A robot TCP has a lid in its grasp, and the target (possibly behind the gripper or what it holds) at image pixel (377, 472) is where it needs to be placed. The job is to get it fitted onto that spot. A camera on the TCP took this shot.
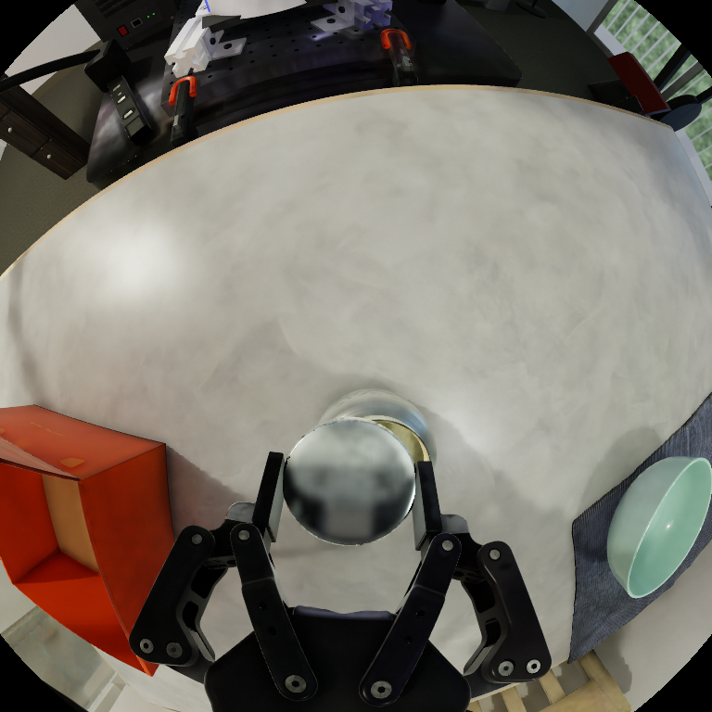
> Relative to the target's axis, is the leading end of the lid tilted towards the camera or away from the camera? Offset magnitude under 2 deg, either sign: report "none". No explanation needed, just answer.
away
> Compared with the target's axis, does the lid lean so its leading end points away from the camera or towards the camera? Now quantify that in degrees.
away, 7 deg
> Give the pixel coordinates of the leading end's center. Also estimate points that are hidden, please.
(350, 479)
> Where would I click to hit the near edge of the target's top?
(372, 419)
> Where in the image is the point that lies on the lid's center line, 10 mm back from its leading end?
(349, 485)
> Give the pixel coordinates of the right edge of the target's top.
(431, 465)
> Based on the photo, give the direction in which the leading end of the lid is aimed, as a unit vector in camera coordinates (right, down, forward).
[-0.01, 0.13, 0.99]
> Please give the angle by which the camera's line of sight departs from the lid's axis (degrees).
15 deg
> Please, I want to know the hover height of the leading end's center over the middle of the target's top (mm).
11.2 mm
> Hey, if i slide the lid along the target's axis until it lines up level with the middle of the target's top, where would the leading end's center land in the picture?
(350, 471)
